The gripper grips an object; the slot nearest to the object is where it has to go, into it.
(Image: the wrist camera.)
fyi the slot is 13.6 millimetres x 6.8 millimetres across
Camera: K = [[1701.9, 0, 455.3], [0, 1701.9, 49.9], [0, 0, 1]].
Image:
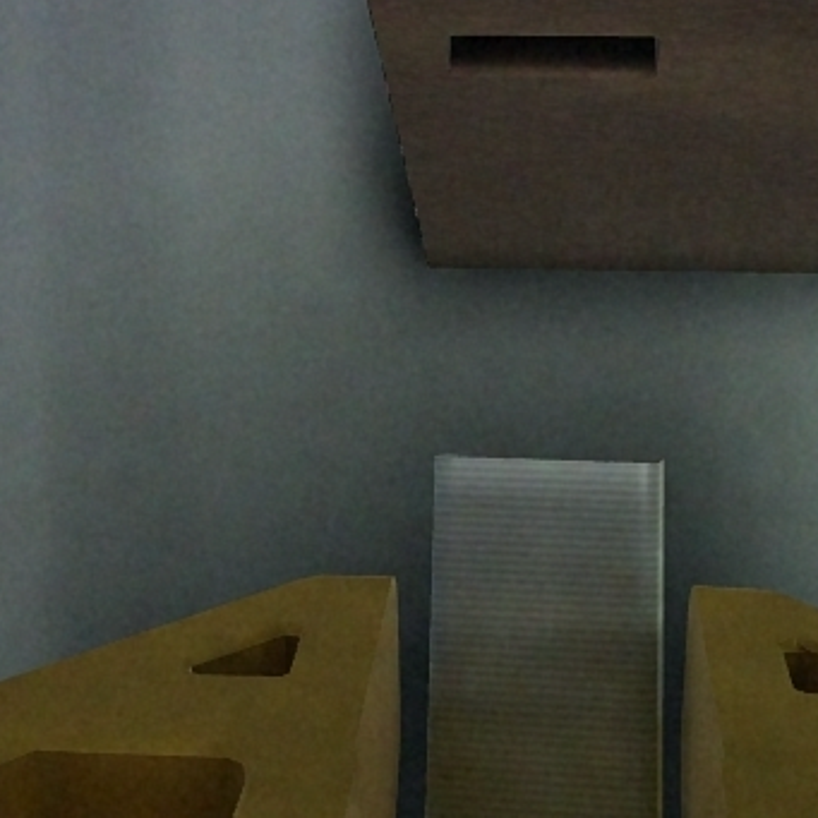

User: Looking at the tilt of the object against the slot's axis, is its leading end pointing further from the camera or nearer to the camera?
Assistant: Nearer
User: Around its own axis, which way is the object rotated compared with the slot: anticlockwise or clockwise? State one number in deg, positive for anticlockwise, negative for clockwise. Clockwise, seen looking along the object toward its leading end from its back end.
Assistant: +7
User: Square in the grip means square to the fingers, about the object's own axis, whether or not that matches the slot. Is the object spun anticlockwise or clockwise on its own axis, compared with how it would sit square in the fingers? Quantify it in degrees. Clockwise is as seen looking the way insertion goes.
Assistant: 7° anticlockwise
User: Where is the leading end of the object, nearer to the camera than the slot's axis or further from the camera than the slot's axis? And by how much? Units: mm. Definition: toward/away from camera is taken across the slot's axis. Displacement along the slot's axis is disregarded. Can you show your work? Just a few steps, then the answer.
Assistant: Leading end at x=550, y=458, slot at x=552, y=57
Gap along the axis ≈ 25.2 mm
Pushed straight in, it lands at x=552, y=60
Its miss has a component of 2.9 px further from the camera
Scale that way ≈ 6.16 px/mm
Offset = 2.9 / 6.16 = 0.5 mm
Answer: 0.5 mm further
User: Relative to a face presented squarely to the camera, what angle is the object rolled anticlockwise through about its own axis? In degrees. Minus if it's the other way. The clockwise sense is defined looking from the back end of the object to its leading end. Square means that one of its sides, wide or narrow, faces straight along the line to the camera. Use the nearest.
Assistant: +7
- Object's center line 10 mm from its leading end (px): x=547, y=638
